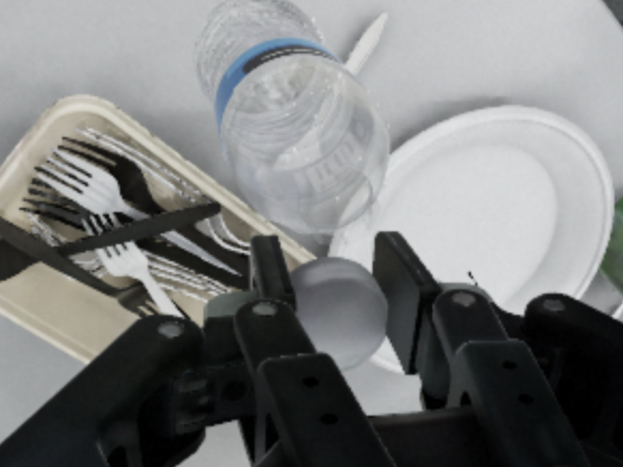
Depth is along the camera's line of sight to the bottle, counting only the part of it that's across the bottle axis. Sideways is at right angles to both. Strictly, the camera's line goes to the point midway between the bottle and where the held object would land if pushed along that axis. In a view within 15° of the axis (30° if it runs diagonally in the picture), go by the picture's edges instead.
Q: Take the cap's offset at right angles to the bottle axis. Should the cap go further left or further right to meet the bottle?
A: right
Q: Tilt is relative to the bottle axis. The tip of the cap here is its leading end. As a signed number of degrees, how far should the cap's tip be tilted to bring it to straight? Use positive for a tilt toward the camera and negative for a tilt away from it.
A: +7°
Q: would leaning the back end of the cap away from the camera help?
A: yes
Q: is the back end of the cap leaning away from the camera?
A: no
